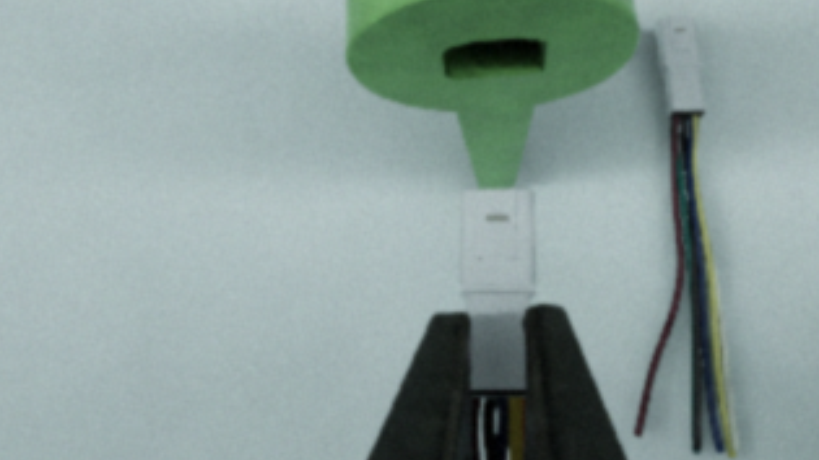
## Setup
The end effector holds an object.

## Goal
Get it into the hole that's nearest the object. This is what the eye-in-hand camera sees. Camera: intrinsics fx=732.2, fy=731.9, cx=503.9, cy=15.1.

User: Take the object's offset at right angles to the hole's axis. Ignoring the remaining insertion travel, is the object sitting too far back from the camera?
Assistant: Yes.
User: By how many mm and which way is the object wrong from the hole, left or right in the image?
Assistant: 1.3 mm left
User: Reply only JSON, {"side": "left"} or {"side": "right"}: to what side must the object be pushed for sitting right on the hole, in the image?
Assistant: {"side": "right"}
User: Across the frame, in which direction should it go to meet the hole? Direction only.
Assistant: right
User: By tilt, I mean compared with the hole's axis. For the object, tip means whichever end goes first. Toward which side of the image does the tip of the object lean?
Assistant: Right
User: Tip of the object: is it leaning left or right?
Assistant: Right.
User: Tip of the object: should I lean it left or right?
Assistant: Left.
